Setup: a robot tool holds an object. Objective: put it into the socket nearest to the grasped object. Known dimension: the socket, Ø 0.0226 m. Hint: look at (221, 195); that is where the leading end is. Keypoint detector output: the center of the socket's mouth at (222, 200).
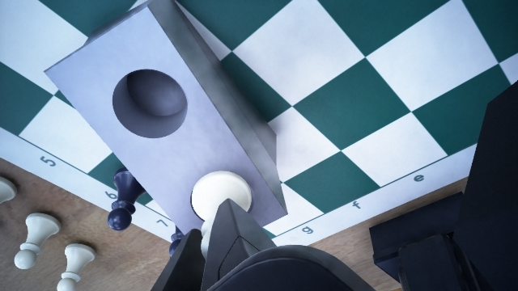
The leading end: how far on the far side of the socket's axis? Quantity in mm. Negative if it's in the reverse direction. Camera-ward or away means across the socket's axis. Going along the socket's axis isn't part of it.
-2

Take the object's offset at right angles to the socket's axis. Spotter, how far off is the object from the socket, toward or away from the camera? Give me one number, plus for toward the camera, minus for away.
+2 mm

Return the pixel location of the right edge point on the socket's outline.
(254, 200)

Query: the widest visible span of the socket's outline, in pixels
64

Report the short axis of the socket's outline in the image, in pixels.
53

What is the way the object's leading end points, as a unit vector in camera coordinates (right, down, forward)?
[-0.08, -0.44, 0.90]

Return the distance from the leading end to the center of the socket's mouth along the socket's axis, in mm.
0

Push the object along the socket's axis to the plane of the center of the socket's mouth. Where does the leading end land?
(221, 194)
